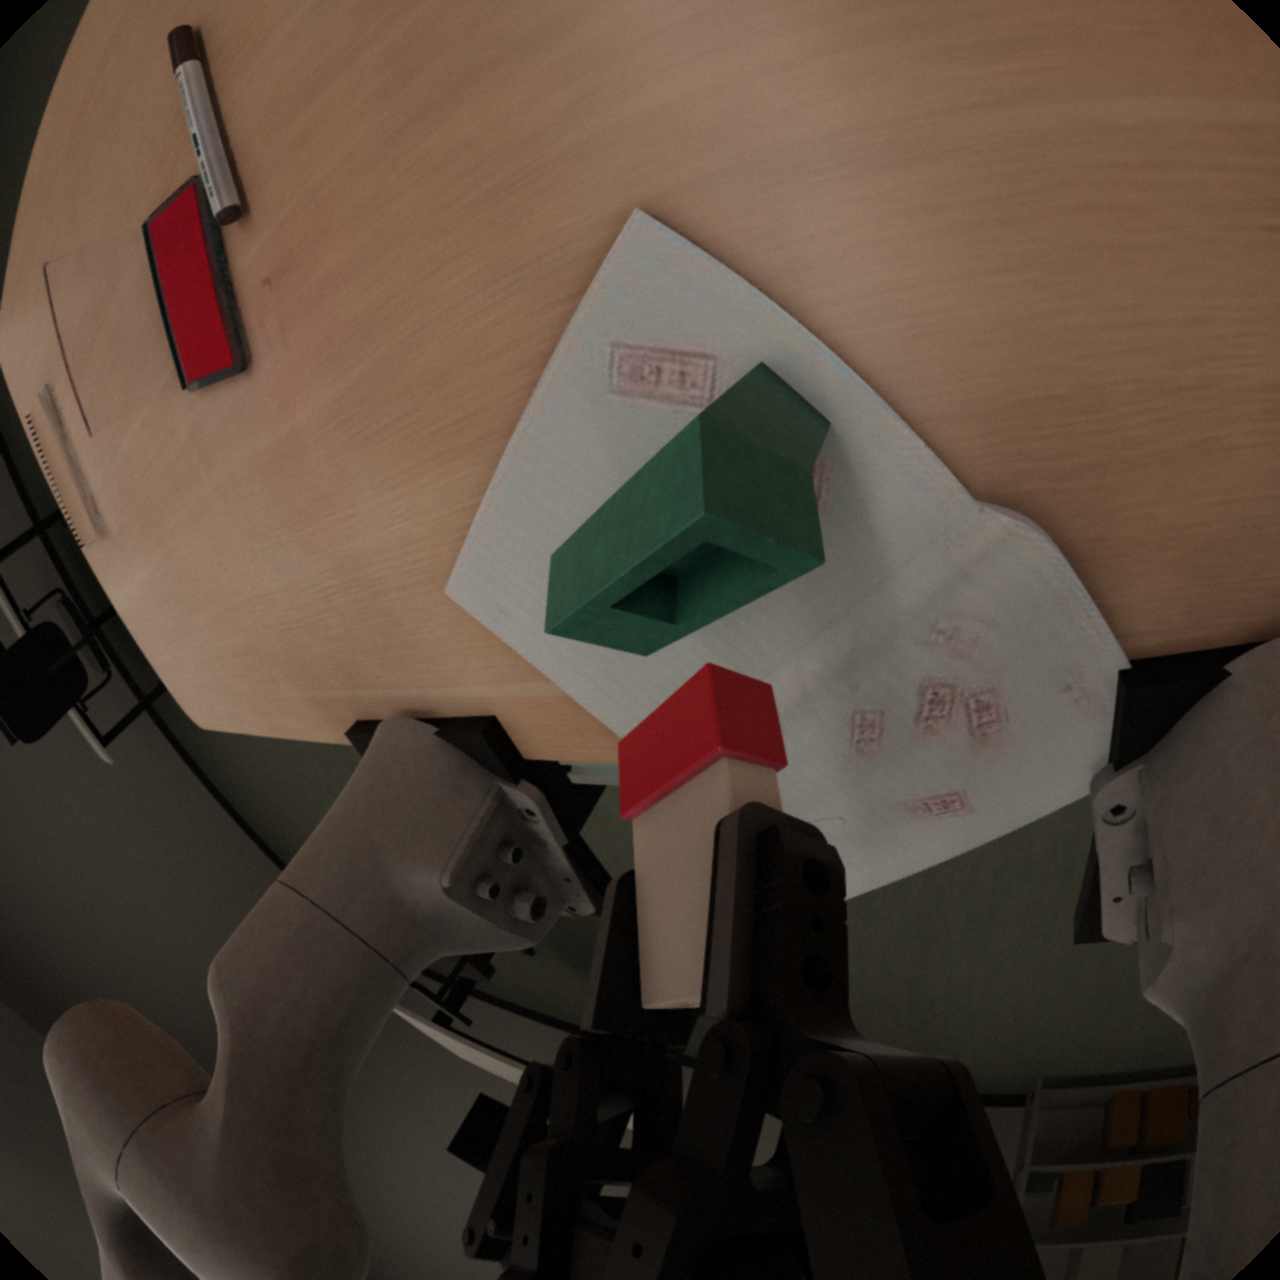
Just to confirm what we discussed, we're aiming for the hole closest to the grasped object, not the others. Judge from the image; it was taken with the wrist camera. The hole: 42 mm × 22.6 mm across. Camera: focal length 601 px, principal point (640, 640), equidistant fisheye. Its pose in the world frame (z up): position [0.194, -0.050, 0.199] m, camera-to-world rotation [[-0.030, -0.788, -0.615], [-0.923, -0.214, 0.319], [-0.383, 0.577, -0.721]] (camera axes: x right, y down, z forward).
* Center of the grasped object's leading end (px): (690, 714)
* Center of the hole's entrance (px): (689, 589)
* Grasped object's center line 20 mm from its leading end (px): (699, 792)
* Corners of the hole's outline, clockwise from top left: (609, 607), (705, 540), (780, 569), (677, 625)
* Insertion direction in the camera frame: [0.01, -0.93, 0.37]
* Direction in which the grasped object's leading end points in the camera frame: [-0.05, -0.77, 0.63]
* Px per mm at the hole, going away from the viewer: 1.8
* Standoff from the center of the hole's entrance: 32.4 mm
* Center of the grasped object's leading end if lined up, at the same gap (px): (691, 714)
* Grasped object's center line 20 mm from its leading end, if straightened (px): (691, 800)
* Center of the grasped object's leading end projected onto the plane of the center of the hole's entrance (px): (688, 589)
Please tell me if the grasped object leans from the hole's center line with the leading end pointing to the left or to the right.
Left
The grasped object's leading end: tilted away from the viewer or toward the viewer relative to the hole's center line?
Away
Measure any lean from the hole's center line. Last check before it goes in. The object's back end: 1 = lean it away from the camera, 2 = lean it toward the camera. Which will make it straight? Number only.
1
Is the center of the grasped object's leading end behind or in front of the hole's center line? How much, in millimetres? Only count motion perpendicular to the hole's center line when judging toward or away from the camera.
0.5 mm behind
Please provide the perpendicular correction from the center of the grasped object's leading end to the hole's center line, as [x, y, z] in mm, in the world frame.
[0.4, -0.3, 0.2]
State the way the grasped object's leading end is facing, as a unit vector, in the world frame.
[0.22, 0.41, -0.88]
